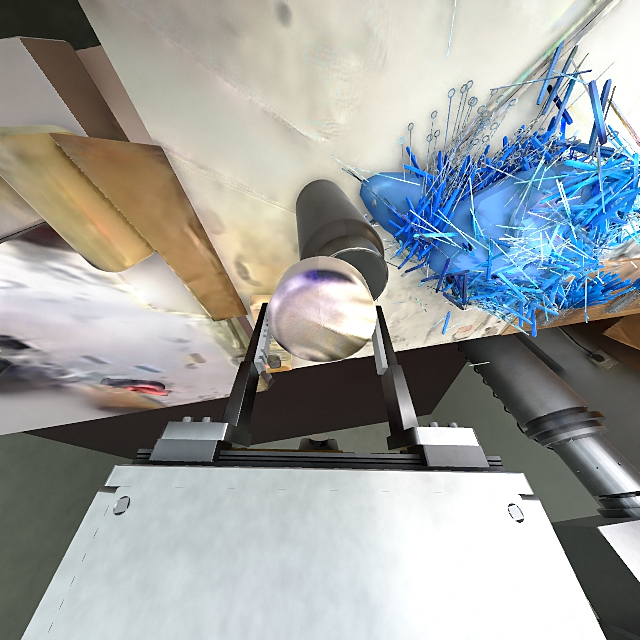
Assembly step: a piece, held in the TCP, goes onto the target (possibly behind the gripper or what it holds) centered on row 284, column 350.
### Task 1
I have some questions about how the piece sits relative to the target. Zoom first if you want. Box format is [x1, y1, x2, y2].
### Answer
[190, 170, 460, 440]
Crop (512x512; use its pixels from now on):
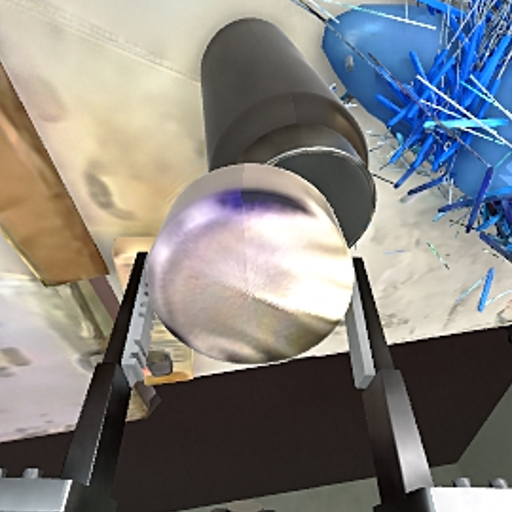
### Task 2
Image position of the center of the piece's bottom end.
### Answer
x=250, y=252
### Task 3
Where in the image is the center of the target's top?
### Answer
x=304, y=217
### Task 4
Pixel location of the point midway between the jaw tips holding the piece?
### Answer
x=249, y=266
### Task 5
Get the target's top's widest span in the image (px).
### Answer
152
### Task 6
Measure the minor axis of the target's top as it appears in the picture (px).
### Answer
119
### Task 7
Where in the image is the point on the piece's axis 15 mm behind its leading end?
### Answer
x=249, y=274
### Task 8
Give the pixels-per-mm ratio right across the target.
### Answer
2.5
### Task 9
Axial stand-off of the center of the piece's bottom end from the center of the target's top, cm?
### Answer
1.31 cm
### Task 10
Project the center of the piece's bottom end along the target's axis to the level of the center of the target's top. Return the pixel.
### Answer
x=246, y=232
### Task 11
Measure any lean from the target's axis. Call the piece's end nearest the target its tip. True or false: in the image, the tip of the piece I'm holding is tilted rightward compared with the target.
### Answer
True
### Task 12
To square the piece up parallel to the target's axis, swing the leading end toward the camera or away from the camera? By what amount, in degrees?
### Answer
12° toward
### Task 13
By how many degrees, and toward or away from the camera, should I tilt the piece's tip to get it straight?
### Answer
12 degrees, toward the camera.
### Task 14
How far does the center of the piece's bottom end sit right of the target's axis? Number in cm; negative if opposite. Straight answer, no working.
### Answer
-2.40
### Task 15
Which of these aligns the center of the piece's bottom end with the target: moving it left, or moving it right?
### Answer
right
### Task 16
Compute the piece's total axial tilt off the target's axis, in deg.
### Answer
13
